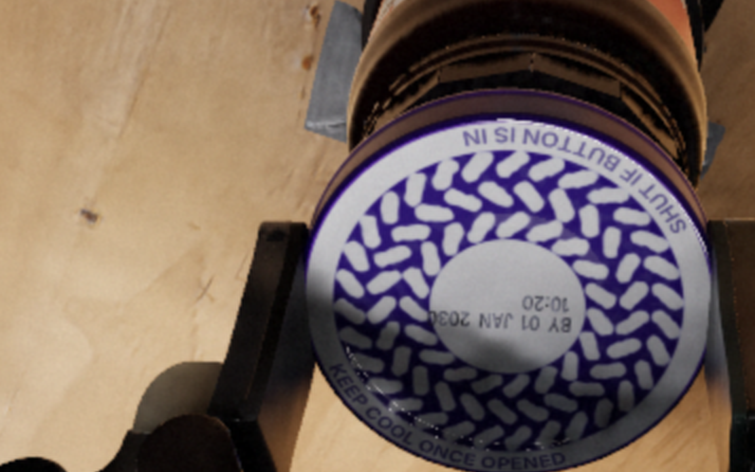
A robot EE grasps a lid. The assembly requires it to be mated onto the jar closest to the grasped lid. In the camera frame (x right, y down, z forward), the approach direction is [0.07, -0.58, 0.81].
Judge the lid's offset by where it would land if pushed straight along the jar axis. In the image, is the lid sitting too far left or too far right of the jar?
Left
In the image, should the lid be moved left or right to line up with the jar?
Right
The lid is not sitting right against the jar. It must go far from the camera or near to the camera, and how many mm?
Far from the camera, by 1 mm.
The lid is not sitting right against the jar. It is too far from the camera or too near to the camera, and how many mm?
Too near to the camera, by 1 mm.
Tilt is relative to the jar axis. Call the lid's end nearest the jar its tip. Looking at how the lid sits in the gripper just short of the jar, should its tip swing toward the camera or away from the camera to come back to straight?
Its tip should swing 9° toward the camera.
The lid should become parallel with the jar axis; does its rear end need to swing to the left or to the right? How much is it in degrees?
1° left
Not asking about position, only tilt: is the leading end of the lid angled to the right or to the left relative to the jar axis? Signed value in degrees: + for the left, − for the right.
1
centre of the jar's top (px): (518,221)
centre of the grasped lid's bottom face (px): (508,282)
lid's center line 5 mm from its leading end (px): (507,298)
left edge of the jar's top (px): (350,207)
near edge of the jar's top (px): (531,69)
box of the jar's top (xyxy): [353, 71, 685, 345]
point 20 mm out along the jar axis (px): (512,293)
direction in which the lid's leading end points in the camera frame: [0.04, -0.45, 0.89]
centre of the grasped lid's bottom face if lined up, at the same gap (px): (512,286)
